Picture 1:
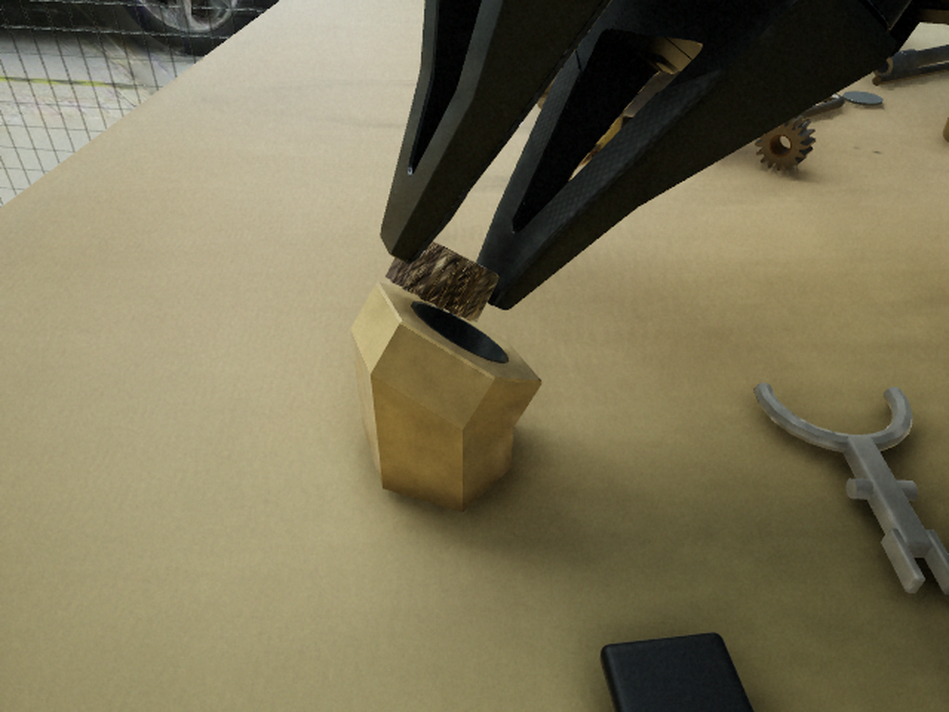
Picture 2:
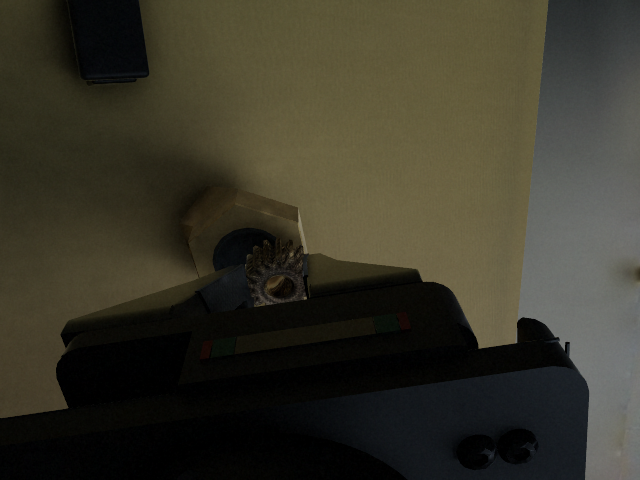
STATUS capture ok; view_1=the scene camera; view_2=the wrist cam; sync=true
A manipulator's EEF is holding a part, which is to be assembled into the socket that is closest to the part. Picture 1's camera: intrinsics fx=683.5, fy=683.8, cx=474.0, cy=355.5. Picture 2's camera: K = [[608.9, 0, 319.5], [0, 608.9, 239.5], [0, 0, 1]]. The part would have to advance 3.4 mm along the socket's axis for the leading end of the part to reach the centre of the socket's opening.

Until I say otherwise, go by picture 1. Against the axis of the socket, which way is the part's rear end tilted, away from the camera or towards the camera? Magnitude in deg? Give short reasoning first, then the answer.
If it were straight, the part would be seen about 78° from end-on
It's seen about 85° from end-on
Its rear end leans 85 - 78 = 7° away from the camera, so its leading end points towards the camera
Answer: 7° away

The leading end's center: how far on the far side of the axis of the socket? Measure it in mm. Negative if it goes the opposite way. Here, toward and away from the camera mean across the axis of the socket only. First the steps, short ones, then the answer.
Picture 1: leading end at (431, 299), socket at (460, 331)
Picture 2: leading end at (278, 265), socket at (250, 261)
Let g be the gap along the axis, d the offset away from picture 1's camera, and s the offset to the right in picture 1
s ≈ -8.7 mm
In picture 1 it looks 2.6 mm out along the axis: 0.97 g + 0.22 d + 0.01 s = 2.6
In picture 2 it looks 0.1 mm out along the axis: 0.48 g + 0.87 d - 0.12 s = 0.1
Solving: g = 3.4 mm, d = -3.0 mm
Answer: -3.0

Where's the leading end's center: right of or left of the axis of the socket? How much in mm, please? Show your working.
Leading end at (431, 299), socket at (460, 331)
Gap along the axis ≈ 3.4 mm
Pushed straight in, it lands at (423, 313)
Its miss has a component of 41.5 px left
Scale that way ≈ 4.78 px/mm
Offset = 41.5 / 4.78 = 8.7 mm
Answer: 8.7 mm left

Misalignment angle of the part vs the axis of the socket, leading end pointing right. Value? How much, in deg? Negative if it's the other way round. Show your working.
Leading end at (431, 299)
10 mm back along its center line: (453, 255)
If it were straight, that would be at (455, 257)
The difference has a component of 3.2 px left
At about 4.95 px/mm, that's 3.2 / 4.95 = 0.6 mm
Its rear end leans asin(0.6 / 10) = 3° that way, so its leading end points right
Answer: 3
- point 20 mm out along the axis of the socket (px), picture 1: (509, 249)
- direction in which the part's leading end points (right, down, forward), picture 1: [-0.45, 0.88, 0.13]
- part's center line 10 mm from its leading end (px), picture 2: (278, 284)
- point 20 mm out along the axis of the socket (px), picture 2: (245, 294)
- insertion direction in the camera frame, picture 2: [-0.04, -0.45, 0.89]
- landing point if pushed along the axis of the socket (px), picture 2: (278, 260)

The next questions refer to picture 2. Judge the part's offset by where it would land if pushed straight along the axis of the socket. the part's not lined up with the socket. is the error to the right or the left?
to the right

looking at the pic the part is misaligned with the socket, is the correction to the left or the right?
to the left

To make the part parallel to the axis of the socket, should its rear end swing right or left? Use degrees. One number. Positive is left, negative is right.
2

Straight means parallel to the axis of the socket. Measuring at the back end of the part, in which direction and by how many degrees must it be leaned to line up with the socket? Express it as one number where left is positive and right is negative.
+2°
